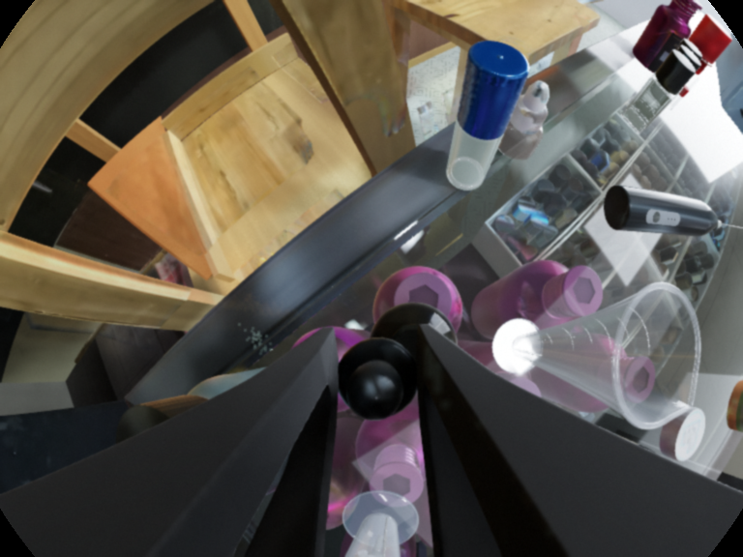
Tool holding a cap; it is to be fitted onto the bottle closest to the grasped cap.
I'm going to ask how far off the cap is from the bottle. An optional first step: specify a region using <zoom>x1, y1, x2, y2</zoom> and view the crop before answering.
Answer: <zoom>260, 270, 470, 480</zoom>
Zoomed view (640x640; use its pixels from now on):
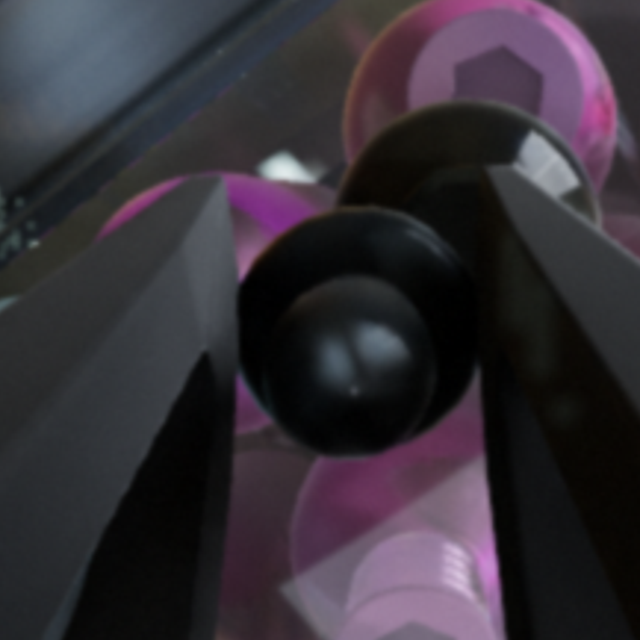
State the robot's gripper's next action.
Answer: Swing the cap's back end 4° left, pivoting on its leading end. Shift the cap 10.8 mm right and 6.6 mm up in the image. Then guide it straight on.
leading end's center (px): (360, 315)
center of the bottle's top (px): (470, 246)
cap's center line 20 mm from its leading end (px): (353, 351)
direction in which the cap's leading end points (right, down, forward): [0.05, 0.17, 0.98]
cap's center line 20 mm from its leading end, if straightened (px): (336, 349)
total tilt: 4°
